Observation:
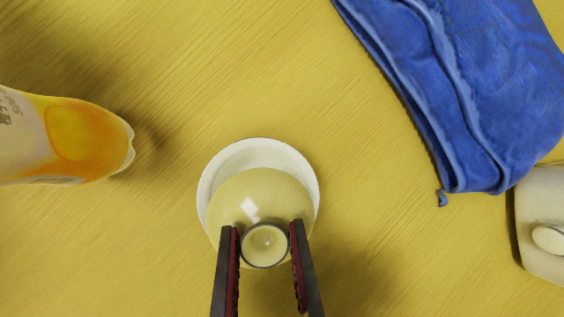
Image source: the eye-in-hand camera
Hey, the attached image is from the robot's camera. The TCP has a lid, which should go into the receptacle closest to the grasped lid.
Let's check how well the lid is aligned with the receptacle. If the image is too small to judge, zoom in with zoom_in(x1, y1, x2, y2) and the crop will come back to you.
zoom_in(160, 50, 410, 300)
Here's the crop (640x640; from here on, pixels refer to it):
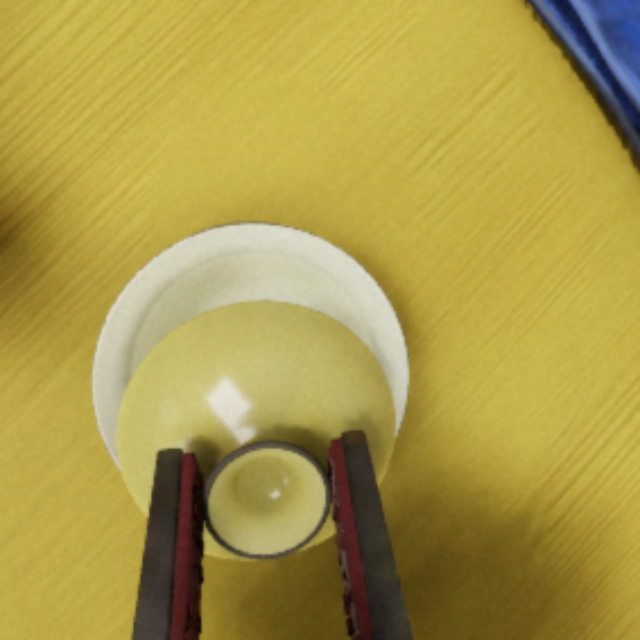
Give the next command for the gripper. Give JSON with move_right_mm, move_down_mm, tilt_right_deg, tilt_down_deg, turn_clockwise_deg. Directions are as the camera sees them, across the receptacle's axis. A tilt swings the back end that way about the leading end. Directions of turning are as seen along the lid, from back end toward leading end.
{"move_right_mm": -1.3, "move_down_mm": -13.1, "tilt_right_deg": -2, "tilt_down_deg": -9, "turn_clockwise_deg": 0}
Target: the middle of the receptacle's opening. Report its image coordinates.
(256, 379)
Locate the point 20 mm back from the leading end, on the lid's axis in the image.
(265, 474)
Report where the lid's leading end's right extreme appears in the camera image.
(394, 426)
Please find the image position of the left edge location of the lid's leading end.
(117, 441)
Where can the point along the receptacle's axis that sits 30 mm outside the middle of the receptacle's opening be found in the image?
(256, 408)
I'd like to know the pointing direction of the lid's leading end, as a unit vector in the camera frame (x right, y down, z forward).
[-0.14, -0.17, 0.97]
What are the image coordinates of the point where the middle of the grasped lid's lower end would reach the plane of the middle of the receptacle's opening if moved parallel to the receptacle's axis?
(260, 425)
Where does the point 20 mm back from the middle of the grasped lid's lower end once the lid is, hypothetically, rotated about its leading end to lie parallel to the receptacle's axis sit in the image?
(262, 461)
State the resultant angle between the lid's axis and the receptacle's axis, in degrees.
9 deg
